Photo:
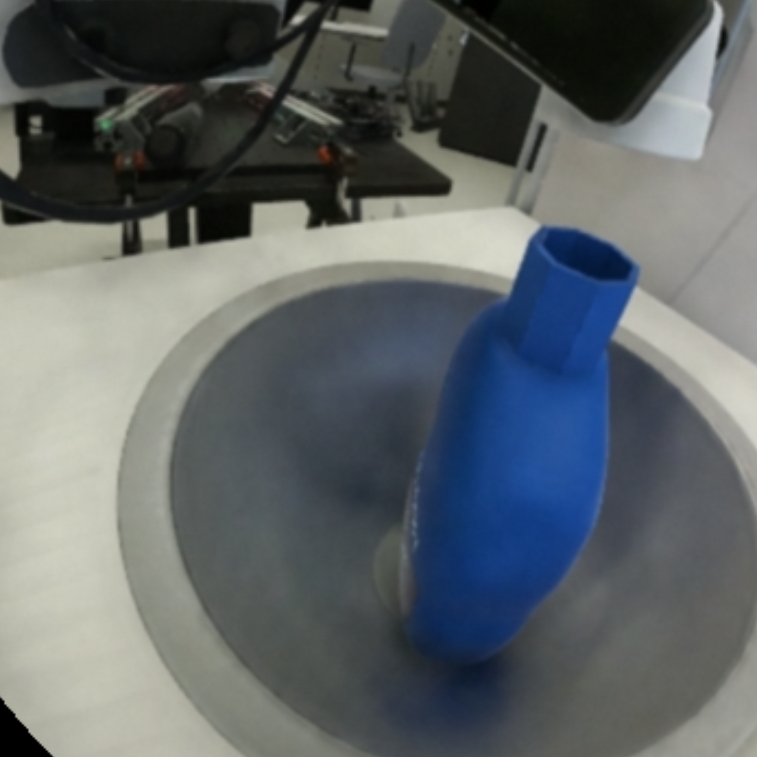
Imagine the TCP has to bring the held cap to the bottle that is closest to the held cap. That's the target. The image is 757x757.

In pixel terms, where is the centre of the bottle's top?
(587, 253)
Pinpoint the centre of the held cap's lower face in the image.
(618, 136)
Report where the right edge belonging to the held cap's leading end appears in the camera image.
(699, 158)
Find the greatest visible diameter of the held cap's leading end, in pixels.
169
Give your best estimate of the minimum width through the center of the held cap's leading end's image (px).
18
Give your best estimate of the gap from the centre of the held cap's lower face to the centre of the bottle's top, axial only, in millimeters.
20.5
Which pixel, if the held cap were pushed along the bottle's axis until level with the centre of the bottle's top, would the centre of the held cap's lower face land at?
(572, 253)
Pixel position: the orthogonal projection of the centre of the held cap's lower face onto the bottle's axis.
(633, 140)
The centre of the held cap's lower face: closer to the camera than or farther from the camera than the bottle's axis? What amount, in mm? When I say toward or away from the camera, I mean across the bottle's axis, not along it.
2.4 mm closer
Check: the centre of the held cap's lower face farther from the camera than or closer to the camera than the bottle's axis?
Closer
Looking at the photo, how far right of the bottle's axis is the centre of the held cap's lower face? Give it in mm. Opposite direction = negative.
-2.3
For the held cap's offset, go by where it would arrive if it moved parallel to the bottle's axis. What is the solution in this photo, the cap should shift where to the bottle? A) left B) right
B
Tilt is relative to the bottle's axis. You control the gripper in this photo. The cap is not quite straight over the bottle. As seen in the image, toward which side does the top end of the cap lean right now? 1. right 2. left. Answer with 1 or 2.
2
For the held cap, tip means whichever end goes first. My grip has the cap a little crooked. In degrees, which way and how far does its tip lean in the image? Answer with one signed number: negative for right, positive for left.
-8°
